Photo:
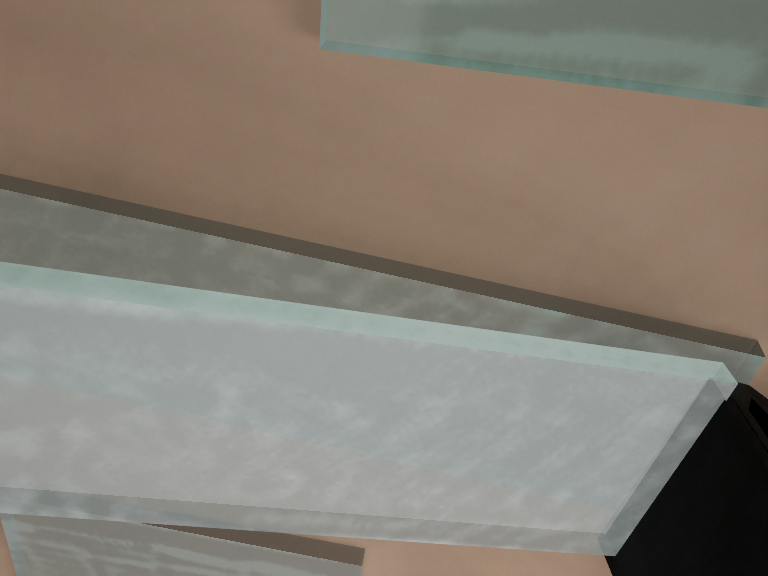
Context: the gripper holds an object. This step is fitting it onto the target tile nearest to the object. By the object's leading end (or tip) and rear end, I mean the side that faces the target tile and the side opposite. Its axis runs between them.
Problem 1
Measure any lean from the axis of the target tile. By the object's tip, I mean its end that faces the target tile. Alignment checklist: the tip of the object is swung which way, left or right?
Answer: left

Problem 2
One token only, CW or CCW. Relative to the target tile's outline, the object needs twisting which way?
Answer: CCW

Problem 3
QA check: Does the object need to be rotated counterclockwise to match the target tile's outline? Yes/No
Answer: Yes

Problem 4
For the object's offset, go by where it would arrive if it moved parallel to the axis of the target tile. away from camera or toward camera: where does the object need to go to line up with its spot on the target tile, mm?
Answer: away from camera, 3.6 mm

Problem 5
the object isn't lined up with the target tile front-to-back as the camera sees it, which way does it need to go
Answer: back, away from the camera

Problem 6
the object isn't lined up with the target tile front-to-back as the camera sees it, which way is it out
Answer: forward, toward the camera

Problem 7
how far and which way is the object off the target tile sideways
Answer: 2.5 mm left

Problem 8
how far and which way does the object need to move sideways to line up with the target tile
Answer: 2.5 mm right

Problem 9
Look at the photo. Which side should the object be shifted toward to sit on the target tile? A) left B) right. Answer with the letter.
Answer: B
